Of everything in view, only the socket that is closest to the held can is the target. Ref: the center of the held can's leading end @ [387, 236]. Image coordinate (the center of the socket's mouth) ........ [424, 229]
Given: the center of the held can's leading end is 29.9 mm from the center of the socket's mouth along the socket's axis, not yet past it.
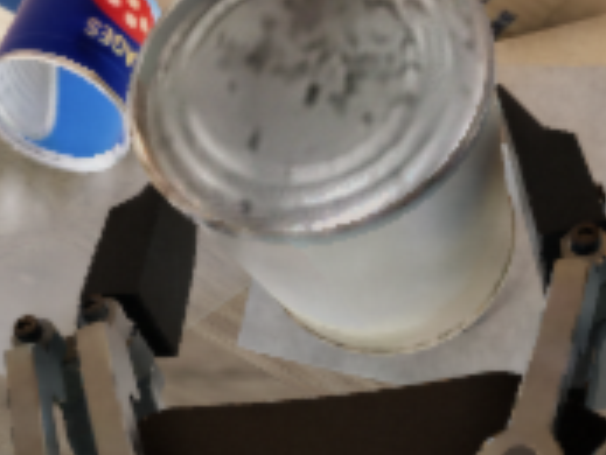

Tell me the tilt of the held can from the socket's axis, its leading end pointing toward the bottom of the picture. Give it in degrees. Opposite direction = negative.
14
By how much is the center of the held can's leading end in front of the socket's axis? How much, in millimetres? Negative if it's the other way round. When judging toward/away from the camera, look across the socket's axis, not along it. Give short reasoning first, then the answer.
Leading end at [387, 236], socket at [424, 229]
Gap along the axis ≈ 29.9 mm
Pushed straight in, it lands at [422, 253]
Its miss has a component of 9.8 px toward the viewer
Scale that way ≈ 2.77 px/mm
Offset = 9.8 / 2.77 = 3.5 mm
So: 3.5
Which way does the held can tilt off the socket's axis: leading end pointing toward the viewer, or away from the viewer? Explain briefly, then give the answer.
Leading end at [387, 236]
50 mm back along its center line: [355, 165]
If it were straight, that would be at [308, 195]
The difference has a component of 20.9 px toward the viewer
At about 3.55 px/mm, that's 20.9 / 3.55 = 5.9 mm
Its rear end leans asin(5.9 / 50) = 7° that way, so its leading end points away from the viewer
So: away
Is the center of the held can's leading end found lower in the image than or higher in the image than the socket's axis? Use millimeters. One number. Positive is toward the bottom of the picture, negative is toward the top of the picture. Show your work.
Leading end at [387, 236], socket at [424, 229]
Gap along the axis ≈ 29.9 mm
Pushed straight in, it lands at [422, 253]
Its miss has a component of 22.3 px toward the bottom of the picture
Scale that way ≈ 2.98 px/mm
Offset = 22.3 / 2.98 = 7.5 mm
So: 7.5
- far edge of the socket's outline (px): [336, 181]
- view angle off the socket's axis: 23°
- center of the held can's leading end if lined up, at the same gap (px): [390, 209]
